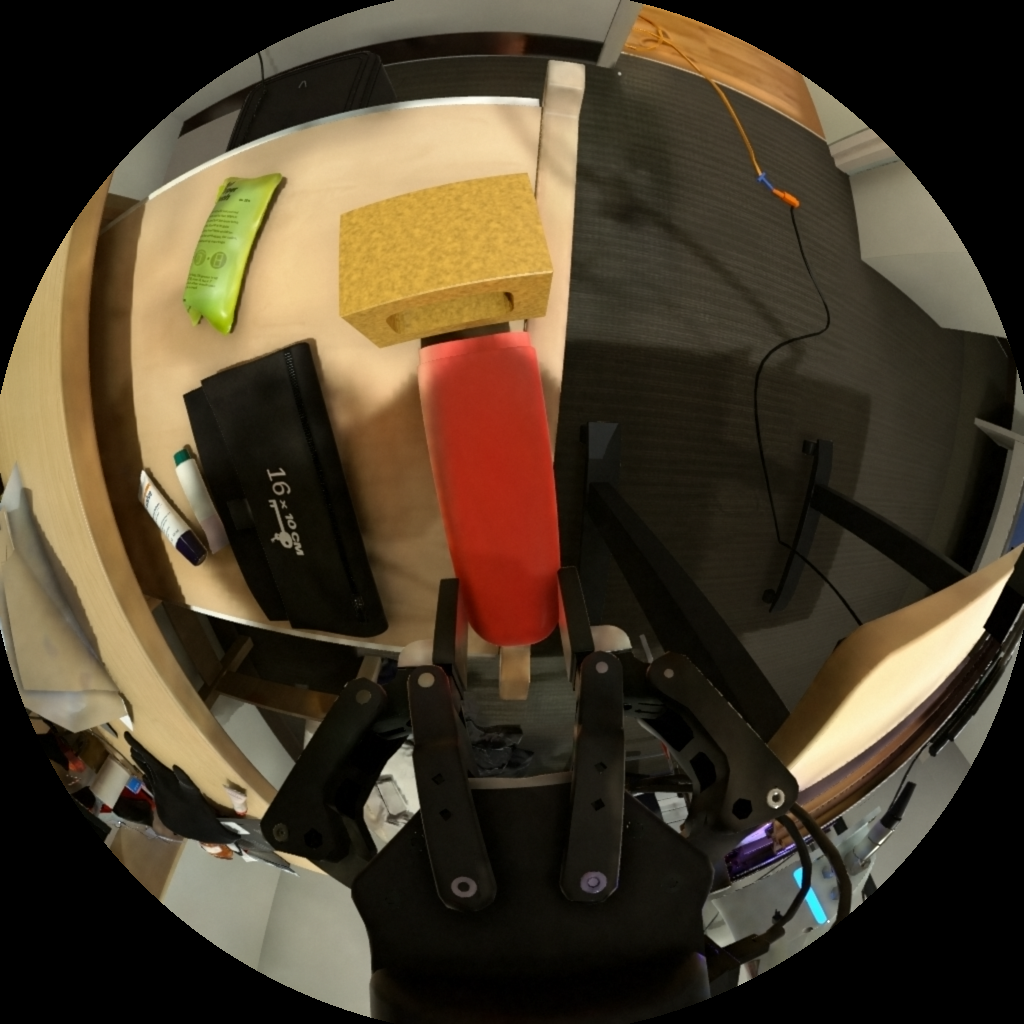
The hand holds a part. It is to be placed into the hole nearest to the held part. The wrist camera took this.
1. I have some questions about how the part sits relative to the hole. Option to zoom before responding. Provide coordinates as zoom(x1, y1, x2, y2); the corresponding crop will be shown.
zoom(110, 170, 730, 790)
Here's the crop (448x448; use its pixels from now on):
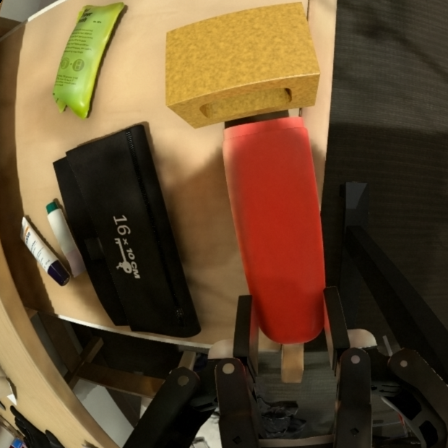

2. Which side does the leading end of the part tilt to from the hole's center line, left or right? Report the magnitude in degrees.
0 deg

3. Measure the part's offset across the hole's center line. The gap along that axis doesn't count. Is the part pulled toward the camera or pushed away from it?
pushed

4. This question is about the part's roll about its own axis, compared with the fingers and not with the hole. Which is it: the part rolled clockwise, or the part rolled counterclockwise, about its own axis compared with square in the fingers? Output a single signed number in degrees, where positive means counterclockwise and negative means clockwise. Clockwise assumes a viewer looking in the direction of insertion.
1

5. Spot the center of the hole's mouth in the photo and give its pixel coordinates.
(246, 103)

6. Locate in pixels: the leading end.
(263, 126)

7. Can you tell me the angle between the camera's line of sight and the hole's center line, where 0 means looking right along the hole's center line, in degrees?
64 deg

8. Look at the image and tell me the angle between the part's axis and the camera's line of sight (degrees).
70 deg

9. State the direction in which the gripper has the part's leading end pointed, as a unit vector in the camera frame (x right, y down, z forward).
[-0.15, -0.98, -0.11]

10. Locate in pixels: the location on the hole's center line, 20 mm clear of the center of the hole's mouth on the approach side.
(251, 138)

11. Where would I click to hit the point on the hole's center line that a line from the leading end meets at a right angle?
(249, 123)

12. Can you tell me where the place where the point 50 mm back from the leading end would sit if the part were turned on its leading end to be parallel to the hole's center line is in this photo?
(277, 220)

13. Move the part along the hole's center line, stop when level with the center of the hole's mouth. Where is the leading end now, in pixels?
(260, 107)

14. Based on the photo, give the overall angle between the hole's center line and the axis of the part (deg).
1 deg
